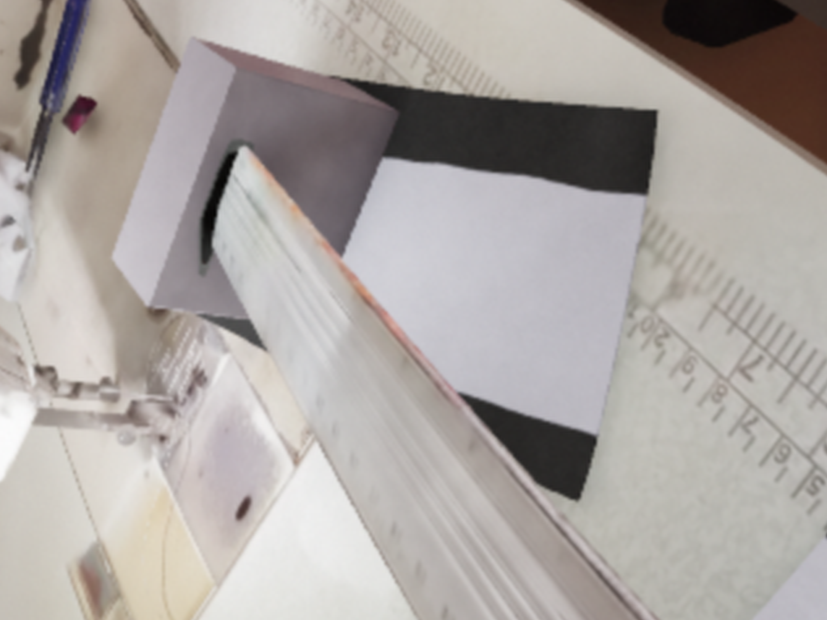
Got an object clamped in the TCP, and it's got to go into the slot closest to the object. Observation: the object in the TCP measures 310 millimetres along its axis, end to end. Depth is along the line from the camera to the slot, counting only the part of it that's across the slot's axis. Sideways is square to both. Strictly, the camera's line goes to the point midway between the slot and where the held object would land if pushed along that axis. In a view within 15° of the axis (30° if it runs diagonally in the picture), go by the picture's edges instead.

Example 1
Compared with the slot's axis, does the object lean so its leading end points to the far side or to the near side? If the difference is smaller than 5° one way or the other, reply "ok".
far side
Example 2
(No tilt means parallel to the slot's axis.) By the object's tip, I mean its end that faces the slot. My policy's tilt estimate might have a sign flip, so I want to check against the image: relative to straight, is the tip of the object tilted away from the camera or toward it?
The tip is tilted away from the camera.
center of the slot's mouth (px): (216, 208)
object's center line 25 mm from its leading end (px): (246, 225)
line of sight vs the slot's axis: 35°
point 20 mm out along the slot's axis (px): (248, 239)
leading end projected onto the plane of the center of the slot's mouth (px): (219, 188)
